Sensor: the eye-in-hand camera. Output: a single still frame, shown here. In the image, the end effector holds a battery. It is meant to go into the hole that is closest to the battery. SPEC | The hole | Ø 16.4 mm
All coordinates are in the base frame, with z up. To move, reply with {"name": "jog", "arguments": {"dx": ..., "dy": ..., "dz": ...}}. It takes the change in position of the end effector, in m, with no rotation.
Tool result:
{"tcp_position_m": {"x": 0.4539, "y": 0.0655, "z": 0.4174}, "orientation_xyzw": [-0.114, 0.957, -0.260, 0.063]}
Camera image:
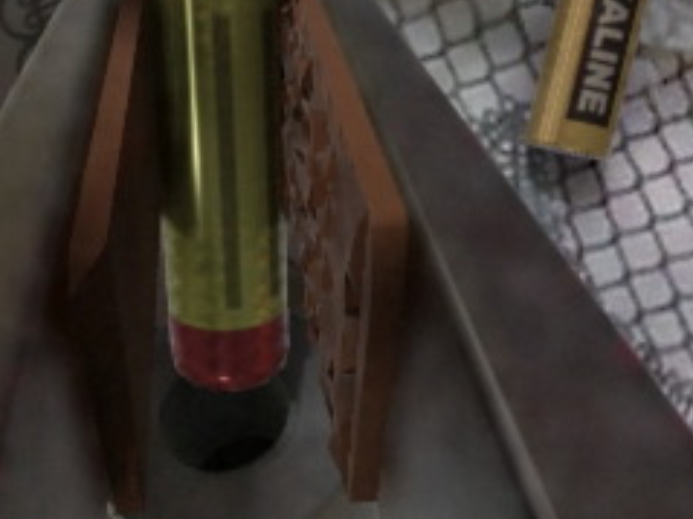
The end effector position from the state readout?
{"x": 0.4539, "y": 0.0655, "z": 0.4174}

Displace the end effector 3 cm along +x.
{"name": "jog", "arguments": {"dx": 0.0300, "dy": 0.0000, "dz": 0.0000}}

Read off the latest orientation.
[-0.114, 0.957, -0.260, 0.063]
